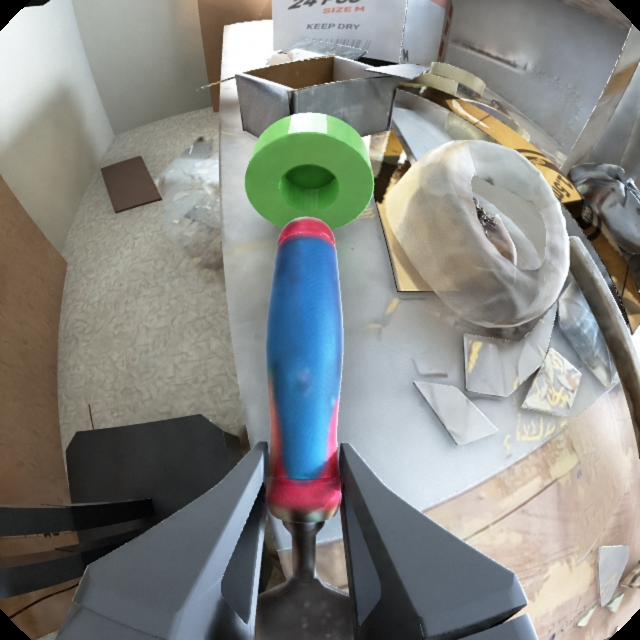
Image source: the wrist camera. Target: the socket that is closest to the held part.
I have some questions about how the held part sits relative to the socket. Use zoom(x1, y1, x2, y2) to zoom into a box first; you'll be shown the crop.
zoom(150, 90, 460, 400)
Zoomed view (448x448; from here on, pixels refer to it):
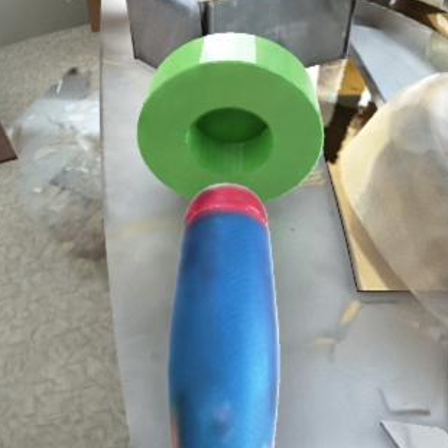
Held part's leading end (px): (226, 203)
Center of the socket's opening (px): (229, 143)
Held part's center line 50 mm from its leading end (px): (223, 347)
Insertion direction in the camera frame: [0.01, -0.89, 0.46]
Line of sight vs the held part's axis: 49°
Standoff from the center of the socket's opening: 30 mm
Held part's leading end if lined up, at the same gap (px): (226, 199)
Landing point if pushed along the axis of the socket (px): (230, 146)
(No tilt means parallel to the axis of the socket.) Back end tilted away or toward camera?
away
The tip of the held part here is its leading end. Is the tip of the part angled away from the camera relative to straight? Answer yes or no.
no
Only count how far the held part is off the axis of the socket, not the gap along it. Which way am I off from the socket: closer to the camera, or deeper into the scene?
Deeper into the scene.
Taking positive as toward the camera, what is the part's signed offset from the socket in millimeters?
-2 mm
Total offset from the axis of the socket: 2 mm
